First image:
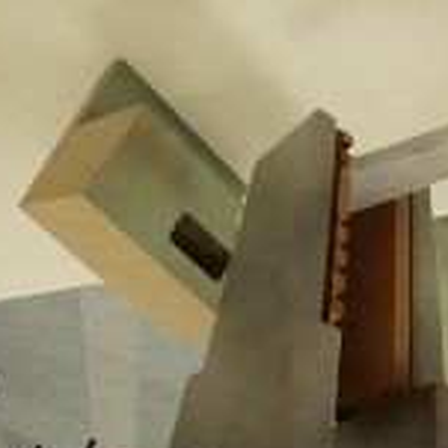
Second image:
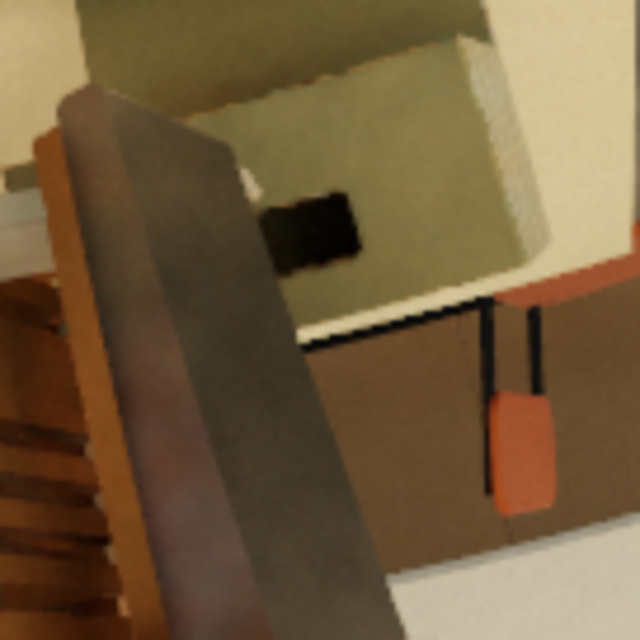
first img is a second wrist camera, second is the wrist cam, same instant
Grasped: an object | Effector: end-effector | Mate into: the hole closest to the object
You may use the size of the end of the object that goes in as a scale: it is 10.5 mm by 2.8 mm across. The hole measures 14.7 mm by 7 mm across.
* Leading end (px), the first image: (244, 224)
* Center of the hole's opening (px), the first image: (201, 247)
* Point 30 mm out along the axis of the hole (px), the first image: (308, 240)
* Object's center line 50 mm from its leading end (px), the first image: (422, 160)
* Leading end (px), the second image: (243, 192)
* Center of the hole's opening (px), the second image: (281, 241)
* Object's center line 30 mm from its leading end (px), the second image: (56, 229)
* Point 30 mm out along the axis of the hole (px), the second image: (181, 268)
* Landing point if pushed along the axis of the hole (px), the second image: (269, 188)
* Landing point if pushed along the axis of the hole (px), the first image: (215, 227)

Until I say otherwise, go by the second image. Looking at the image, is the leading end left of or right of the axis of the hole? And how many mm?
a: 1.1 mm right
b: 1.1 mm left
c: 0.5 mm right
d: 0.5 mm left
b

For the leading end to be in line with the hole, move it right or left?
Right

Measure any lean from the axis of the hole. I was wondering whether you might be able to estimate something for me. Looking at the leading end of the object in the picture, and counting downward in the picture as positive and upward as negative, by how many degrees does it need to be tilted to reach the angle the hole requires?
+3°

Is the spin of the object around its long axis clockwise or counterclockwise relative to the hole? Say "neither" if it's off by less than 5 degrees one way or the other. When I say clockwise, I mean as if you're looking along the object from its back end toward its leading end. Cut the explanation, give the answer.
Counterclockwise

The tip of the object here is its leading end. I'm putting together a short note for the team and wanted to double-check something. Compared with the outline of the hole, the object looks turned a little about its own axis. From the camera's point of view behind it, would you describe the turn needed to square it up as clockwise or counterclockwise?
Clockwise

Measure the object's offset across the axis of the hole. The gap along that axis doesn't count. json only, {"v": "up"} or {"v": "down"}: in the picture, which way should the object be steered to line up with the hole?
{"v": "down"}

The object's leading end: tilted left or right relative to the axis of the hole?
Right

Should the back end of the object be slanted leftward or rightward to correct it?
It should be slanted rightward.

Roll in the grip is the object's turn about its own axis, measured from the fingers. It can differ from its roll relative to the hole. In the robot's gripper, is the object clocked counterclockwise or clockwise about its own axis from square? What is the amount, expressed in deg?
Counterclockwise, 8 degrees

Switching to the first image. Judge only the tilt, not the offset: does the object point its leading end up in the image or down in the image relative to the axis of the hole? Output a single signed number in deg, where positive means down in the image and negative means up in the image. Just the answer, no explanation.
7

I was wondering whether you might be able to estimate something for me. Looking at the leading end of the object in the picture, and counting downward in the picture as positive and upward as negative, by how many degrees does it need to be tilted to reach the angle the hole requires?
-7°
